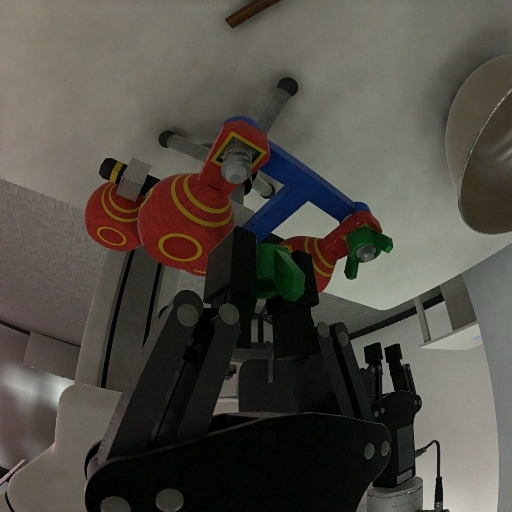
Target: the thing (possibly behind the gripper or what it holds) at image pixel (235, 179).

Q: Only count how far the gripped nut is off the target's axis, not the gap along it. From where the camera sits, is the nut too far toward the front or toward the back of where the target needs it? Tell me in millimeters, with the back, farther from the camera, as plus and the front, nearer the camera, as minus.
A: +11.7 mm
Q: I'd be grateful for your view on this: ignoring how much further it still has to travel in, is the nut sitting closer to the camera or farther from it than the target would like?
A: farther
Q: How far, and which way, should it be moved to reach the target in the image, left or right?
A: 10.0 mm left
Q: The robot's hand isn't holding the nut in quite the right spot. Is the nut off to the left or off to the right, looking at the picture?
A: It's off to the right.
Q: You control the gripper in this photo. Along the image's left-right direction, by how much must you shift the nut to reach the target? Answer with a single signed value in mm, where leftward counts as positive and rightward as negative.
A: +10.0 mm
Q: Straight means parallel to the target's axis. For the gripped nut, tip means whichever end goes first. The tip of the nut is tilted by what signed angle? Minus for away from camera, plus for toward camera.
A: +4°
